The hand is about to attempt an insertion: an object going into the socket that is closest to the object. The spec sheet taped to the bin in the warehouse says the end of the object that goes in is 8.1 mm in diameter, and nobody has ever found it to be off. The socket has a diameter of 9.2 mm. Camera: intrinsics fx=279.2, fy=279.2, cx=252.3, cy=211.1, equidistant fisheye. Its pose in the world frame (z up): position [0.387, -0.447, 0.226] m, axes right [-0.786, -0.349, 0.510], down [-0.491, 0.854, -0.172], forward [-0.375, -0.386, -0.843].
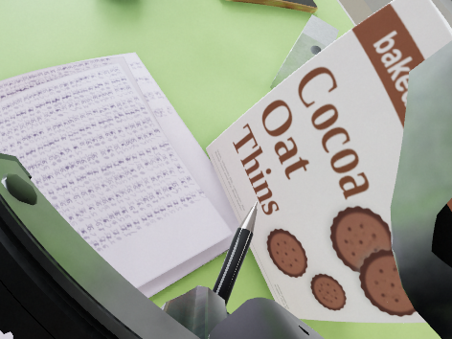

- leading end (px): (257, 201)
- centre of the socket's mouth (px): (315, 50)
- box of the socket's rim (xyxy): [310, 45, 321, 54]
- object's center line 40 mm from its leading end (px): (225, 281)
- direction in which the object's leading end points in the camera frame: [0.34, -0.86, 0.39]
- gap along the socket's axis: 151 mm
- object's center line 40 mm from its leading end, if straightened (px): (224, 281)

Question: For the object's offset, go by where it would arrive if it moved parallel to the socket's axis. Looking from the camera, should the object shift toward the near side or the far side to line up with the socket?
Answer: Far side

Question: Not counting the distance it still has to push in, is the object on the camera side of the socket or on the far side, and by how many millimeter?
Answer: On the camera side, 9 mm.

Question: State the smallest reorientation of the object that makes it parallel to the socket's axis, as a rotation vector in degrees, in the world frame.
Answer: [-1, 0, -1]

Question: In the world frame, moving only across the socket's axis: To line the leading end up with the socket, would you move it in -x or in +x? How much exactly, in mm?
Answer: -x, 2 mm

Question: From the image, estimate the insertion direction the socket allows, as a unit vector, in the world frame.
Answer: [0.00, -1.00, 0.00]
